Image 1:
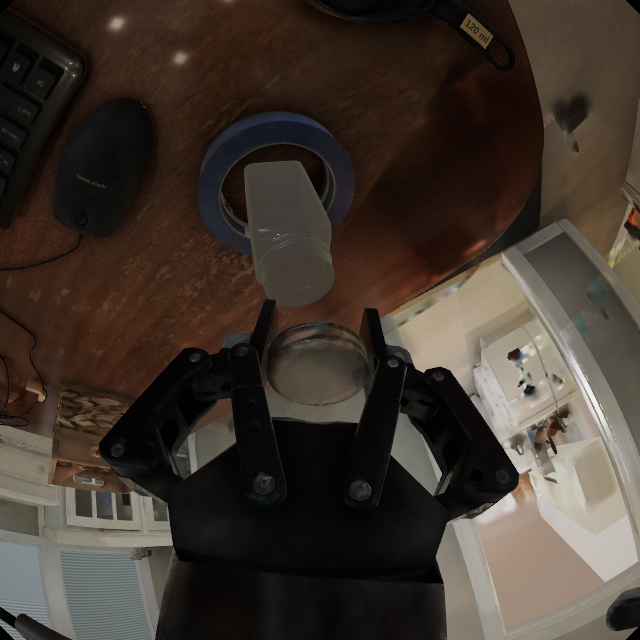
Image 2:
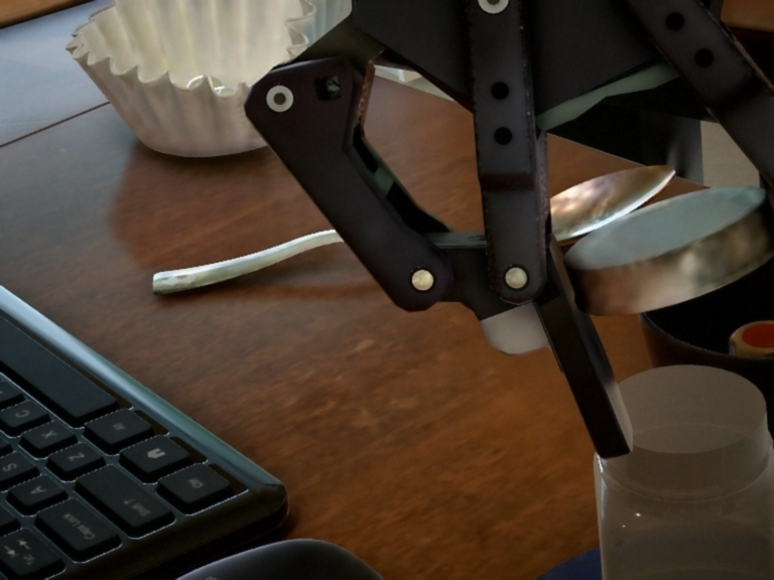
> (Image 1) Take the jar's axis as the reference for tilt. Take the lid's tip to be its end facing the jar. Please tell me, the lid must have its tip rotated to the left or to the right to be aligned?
To the left.
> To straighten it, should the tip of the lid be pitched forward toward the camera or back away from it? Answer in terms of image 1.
The tip should be pitched forward toward the camera.
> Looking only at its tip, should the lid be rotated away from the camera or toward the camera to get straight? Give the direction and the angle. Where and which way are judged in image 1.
Toward the camera, 16°
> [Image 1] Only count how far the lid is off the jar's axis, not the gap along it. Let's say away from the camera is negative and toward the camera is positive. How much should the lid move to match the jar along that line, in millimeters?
+8.6 mm
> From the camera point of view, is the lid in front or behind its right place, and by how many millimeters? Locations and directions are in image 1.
Behind, 8.6 mm
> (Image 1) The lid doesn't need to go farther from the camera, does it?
No, it doesn't.
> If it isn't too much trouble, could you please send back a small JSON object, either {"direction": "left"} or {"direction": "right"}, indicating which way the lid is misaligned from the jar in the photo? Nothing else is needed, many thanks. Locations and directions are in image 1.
{"direction": "left"}
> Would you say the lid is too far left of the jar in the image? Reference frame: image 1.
Yes
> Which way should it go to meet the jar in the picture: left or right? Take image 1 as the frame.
Right
